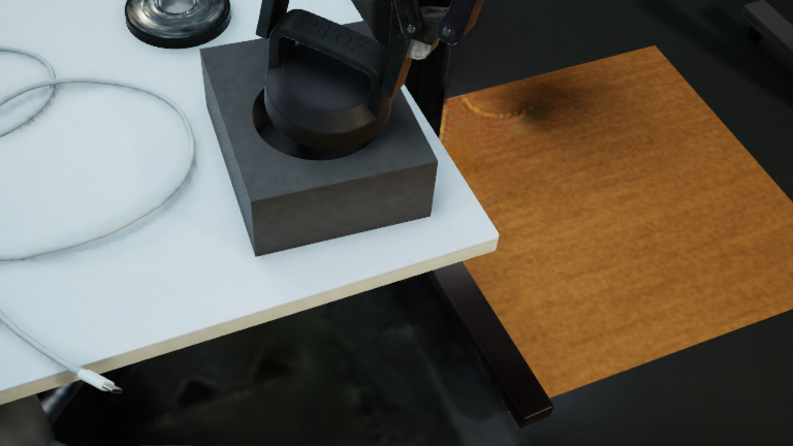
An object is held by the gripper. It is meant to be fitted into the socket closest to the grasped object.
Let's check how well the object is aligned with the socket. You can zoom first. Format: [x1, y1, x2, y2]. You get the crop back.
[220, 20, 460, 260]
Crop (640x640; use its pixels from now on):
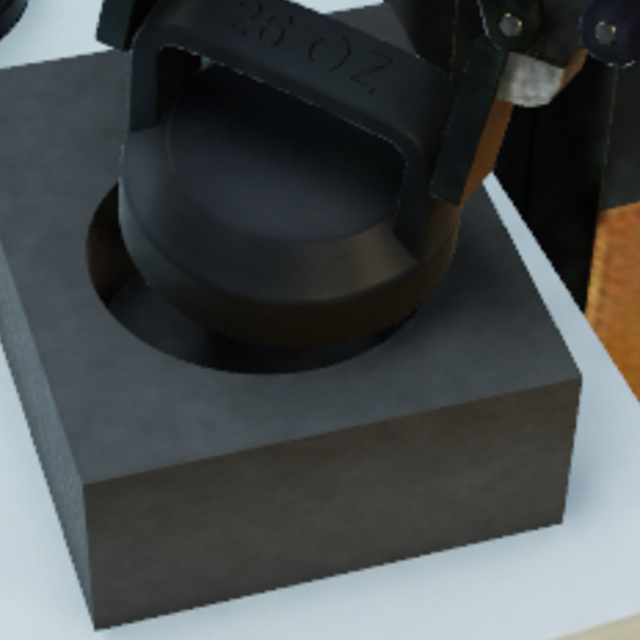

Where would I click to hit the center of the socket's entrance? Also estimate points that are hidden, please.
x=262, y=248

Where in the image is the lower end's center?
x=289, y=214

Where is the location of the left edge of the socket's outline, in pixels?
x=85, y=245

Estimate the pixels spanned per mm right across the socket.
4.4

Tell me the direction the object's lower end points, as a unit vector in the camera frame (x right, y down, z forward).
[-0.12, 0.54, 0.84]

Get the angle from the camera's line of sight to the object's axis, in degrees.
40

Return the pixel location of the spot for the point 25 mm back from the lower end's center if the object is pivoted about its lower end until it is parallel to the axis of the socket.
x=290, y=129

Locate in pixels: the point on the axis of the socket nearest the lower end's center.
x=262, y=214

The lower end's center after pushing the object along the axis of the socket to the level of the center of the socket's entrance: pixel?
x=289, y=247

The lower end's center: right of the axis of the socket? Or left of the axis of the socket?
right

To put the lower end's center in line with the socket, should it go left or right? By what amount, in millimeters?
6.0 mm left

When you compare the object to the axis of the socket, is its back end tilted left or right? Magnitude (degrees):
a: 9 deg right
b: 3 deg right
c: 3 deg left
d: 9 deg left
b

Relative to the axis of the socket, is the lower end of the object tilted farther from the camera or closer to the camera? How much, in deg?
7 deg farther

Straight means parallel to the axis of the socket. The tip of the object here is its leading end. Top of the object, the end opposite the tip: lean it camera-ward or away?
Away
